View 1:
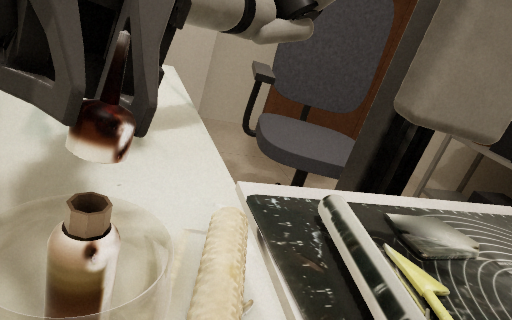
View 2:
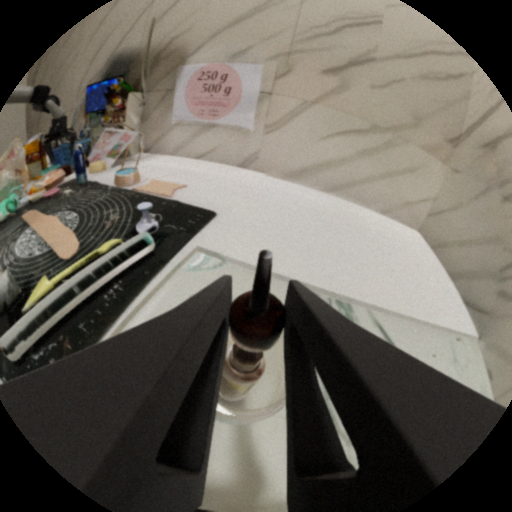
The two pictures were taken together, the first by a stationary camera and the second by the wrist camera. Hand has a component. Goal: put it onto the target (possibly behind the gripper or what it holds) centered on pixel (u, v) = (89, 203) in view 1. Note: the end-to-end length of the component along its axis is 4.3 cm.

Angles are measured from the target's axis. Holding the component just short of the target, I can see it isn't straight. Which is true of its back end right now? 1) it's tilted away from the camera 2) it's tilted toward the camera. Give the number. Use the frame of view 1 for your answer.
1
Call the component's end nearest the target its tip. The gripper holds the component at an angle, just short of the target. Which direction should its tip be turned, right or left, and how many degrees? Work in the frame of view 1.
Right, 5 degrees
